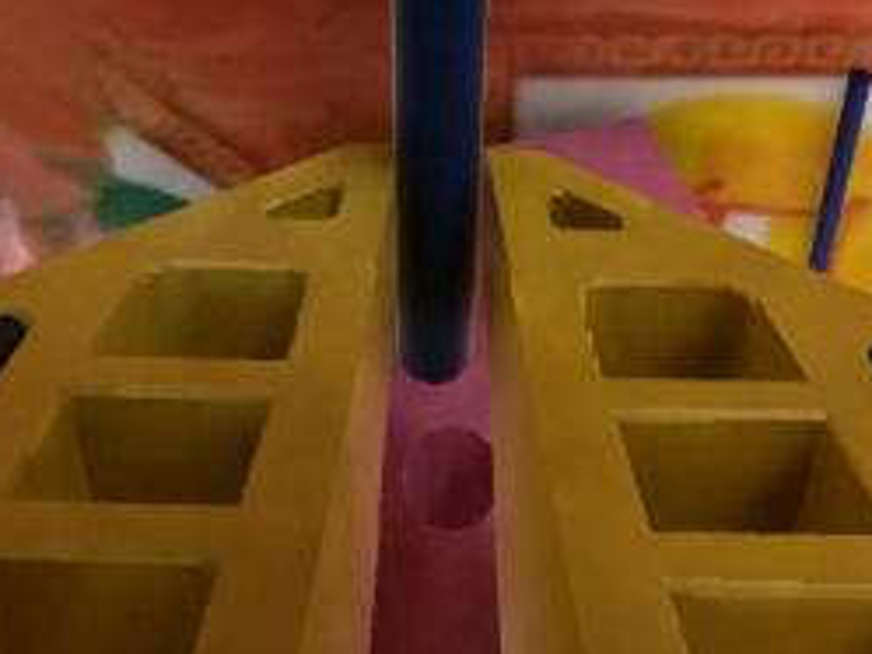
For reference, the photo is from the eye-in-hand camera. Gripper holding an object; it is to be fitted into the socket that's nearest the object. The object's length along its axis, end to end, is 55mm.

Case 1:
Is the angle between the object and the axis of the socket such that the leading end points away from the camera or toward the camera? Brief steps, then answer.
If it were straight, the object would be seen about 35° from end-on
It's seen about 31° from end-on
Its tail end leans 35 - 31 = 4° toward the camera, so its leading end points away from the camera
Final answer: away

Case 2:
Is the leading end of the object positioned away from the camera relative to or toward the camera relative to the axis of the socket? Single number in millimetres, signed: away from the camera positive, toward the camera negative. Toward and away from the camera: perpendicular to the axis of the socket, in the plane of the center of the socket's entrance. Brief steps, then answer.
Leading end at (434, 349), socket at (451, 475)
Gap along the axis ≈ 24.2 mm
Pushed straight in, it lands at (432, 504)
Its miss has a component of 29.0 px toward the camera
Scale that way ≈ 10.22 px/mm
Offset = 29.0 / 10.22 = 2.8 mm
Final answer: -2.8

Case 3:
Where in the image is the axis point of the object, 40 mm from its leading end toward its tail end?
(439, 28)

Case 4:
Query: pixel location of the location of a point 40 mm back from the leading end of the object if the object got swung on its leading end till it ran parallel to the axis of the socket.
(439, 3)

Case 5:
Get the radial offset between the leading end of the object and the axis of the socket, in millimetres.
3.4 mm

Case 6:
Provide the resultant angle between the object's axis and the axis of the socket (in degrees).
4 deg
